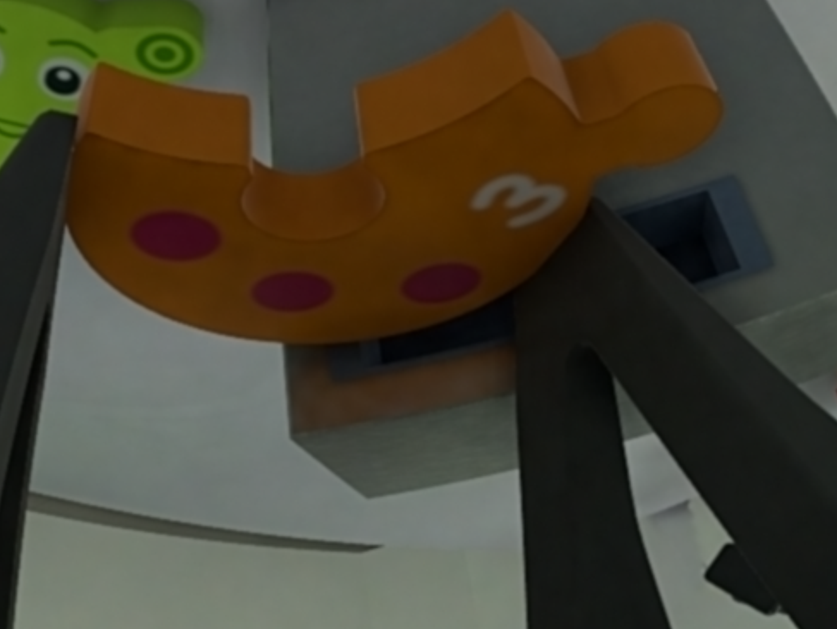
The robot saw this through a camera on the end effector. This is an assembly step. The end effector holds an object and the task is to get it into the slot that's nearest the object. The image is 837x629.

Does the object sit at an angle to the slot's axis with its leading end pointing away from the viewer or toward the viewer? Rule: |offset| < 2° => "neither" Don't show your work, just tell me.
neither

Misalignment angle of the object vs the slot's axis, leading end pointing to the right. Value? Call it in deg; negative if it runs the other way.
1
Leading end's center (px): (395, 304)
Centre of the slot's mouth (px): (542, 281)
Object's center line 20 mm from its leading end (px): (343, 217)
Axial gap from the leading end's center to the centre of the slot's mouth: 2.2 mm
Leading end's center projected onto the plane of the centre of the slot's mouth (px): (400, 311)
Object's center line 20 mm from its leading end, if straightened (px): (348, 219)
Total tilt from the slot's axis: 2°
